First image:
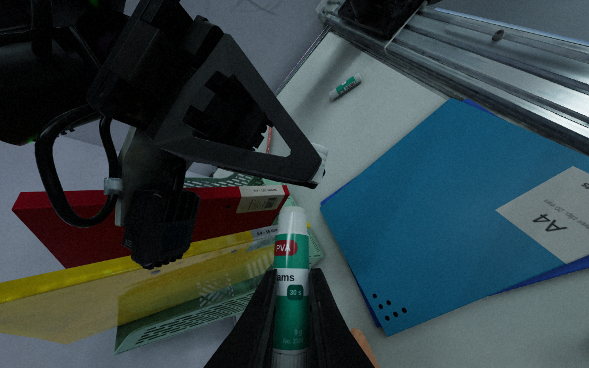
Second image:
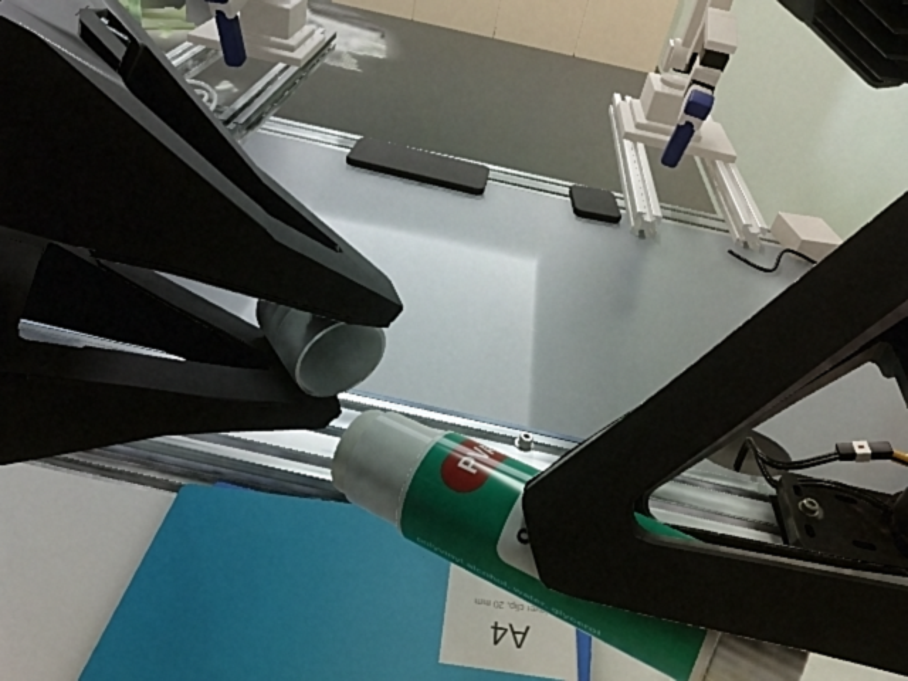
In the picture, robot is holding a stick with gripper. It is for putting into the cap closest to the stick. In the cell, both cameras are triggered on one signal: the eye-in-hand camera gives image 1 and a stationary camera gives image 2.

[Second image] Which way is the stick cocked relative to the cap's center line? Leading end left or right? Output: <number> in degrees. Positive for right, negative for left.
-26.3

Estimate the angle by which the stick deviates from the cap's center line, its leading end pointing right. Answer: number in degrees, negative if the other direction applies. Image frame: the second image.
-26.3

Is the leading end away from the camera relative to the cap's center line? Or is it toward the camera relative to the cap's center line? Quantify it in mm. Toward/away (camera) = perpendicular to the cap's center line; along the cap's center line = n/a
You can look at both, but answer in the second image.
away, 0.3 mm

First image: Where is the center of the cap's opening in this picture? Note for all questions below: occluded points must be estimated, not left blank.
(304, 180)

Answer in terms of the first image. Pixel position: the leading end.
(292, 209)

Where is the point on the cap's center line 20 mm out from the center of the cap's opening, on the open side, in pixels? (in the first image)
(295, 213)

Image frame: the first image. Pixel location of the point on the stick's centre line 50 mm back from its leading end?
(290, 307)

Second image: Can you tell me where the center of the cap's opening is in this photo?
(341, 358)

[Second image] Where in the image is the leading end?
(356, 448)

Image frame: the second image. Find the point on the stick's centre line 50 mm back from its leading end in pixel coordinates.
(621, 576)

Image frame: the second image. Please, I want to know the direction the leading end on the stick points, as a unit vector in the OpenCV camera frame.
[-0.85, -0.33, 0.41]

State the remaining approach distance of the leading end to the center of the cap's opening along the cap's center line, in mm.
19.0 mm

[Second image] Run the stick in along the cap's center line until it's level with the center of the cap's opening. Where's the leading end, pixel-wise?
(311, 380)

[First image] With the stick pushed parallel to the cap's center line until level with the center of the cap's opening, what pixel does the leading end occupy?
(300, 180)

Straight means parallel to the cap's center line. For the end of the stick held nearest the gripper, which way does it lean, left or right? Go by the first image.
right

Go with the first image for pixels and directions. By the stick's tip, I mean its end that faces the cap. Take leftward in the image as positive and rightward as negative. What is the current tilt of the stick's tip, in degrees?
11.9°
